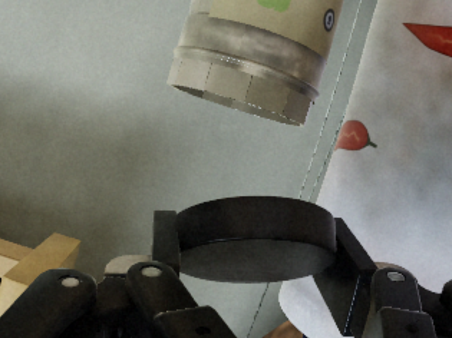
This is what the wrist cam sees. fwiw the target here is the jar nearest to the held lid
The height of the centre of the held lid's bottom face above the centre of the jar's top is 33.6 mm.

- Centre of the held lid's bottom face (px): (252,227)
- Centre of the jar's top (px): (236,105)
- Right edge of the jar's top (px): (305,127)
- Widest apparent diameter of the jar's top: 144 px
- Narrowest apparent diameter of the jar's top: 10 px
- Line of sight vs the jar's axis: 86°
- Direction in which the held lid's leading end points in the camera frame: [0.04, -0.92, 0.39]
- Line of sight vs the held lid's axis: 71°
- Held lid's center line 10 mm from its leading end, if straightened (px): (241,257)
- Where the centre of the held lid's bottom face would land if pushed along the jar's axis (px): (286,121)

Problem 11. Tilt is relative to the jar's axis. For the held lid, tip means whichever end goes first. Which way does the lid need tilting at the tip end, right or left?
Right

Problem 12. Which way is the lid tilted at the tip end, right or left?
Left

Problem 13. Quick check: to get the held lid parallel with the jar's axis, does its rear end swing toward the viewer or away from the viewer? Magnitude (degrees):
29° away

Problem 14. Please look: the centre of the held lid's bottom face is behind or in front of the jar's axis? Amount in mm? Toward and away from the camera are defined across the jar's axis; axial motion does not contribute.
Unclear from this view: somewhere between 17 mm in front and 5 mm behind. I'd look again from closer, or from another side.
